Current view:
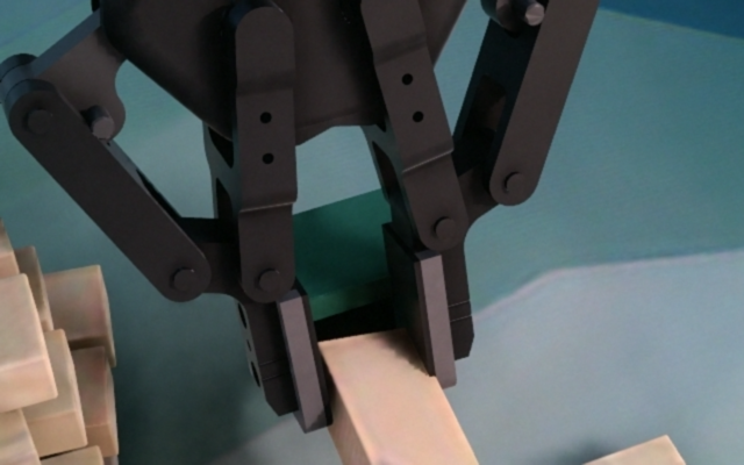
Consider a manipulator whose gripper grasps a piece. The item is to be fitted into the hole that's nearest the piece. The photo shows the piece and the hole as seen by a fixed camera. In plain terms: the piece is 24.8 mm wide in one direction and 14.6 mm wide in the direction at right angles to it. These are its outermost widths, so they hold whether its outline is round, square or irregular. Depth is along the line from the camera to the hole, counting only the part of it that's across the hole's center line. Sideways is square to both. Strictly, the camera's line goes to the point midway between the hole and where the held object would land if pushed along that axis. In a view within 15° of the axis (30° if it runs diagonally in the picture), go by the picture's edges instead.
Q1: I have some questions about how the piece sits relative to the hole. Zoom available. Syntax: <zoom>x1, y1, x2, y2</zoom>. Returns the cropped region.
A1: <zoom>220, 215, 470, 465</zoom>
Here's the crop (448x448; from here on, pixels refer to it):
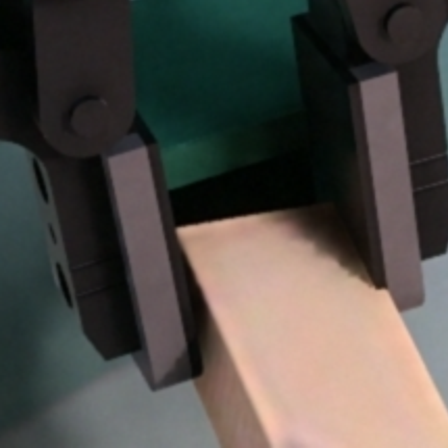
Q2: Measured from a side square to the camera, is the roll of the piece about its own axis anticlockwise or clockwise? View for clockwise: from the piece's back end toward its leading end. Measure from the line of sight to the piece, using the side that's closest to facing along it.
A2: Clockwise
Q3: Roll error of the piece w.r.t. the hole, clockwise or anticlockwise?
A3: Clockwise
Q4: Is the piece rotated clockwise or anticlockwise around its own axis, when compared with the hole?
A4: Clockwise
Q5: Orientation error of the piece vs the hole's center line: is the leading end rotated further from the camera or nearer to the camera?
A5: Nearer
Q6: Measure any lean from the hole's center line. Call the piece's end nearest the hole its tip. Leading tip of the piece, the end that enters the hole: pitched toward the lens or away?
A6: Toward the lens
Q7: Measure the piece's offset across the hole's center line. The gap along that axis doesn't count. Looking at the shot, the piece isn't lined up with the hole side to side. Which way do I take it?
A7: Right
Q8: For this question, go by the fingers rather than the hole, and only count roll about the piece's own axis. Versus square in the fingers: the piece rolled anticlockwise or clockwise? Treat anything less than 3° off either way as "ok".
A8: Clockwise
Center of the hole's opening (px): (256, 208)
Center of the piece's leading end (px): (248, 245)
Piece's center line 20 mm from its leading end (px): (302, 362)
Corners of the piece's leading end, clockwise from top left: (171, 225), (343, 196), (321, 265), (153, 295)
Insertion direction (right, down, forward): [-0.35, -0.53, 0.78]
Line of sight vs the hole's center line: 42°
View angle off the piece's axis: 56°
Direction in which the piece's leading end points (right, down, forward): [-0.36, -0.71, 0.61]
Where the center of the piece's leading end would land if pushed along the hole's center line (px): (232, 218)
